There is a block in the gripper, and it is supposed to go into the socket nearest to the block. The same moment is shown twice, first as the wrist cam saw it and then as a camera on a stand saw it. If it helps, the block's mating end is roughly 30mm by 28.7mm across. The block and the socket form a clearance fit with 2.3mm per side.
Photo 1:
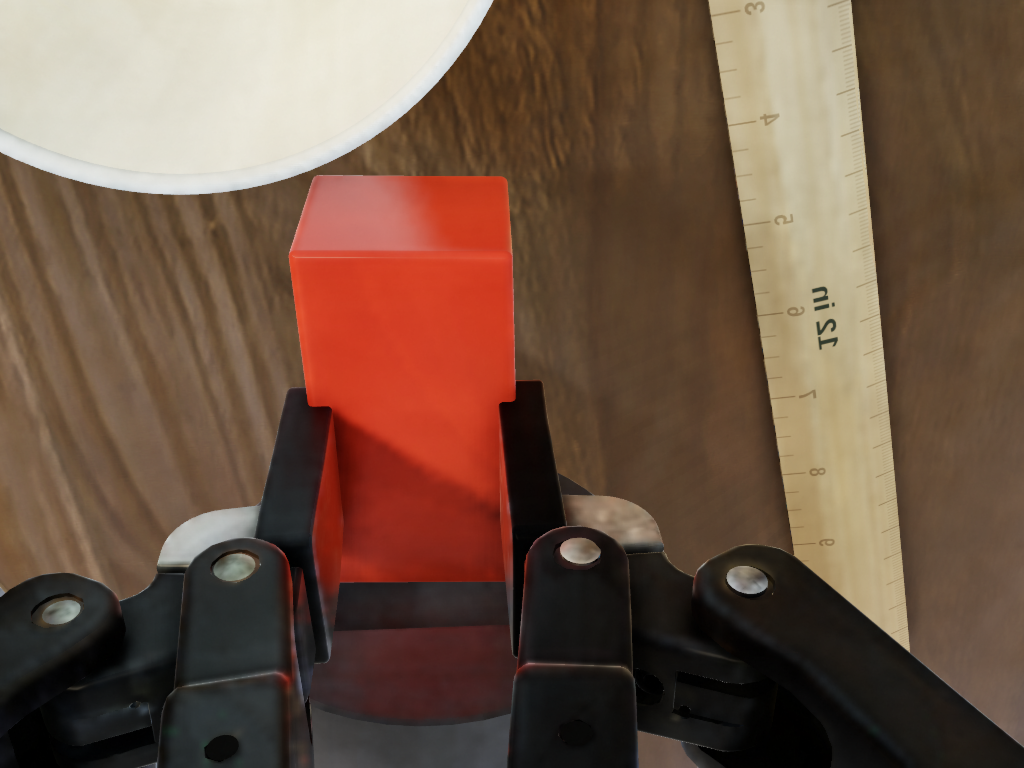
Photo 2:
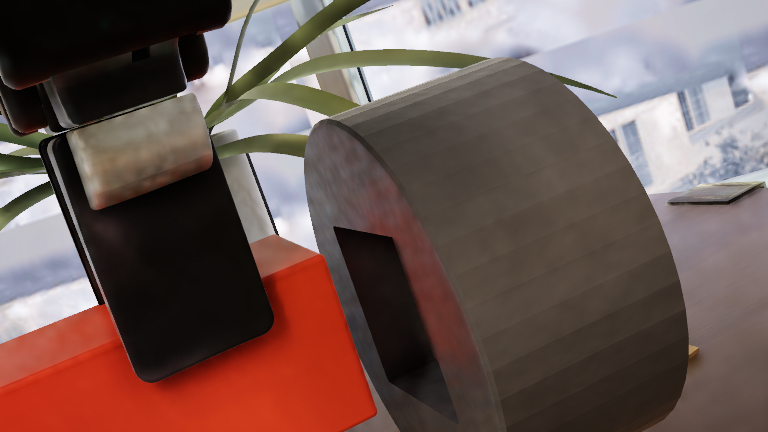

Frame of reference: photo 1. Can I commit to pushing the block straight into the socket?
No. Roll the block 3 deg counterclockwise, as seen from its tail end. Shift the block 5 mm away from the camera. Then push it straight in.
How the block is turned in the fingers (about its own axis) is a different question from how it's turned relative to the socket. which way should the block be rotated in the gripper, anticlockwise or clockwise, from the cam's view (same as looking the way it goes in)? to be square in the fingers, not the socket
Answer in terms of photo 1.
anticlockwise
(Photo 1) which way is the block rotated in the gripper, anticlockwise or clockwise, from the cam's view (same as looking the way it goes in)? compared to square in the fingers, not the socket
clockwise
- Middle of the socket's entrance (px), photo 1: [429, 561]
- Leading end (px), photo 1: [428, 527]
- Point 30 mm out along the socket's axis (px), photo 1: [428, 417]
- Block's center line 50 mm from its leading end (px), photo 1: [421, 253]
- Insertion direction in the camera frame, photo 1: [-0.03, 0.86, 0.51]
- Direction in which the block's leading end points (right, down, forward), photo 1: [-0.02, 0.86, 0.52]
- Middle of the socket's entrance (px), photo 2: [391, 317]
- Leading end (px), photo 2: [324, 317]
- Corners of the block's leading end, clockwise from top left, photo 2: [275, 232], [325, 253], [380, 415], [324, 370]
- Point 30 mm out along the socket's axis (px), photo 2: [234, 387]
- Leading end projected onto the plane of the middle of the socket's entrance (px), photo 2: [382, 292]
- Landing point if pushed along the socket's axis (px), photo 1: [428, 580]
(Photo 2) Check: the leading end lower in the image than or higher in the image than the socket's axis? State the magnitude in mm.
Higher, 5 mm
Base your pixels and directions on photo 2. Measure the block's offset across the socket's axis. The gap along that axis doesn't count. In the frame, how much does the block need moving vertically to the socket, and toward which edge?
5 mm, toward the bottom edge
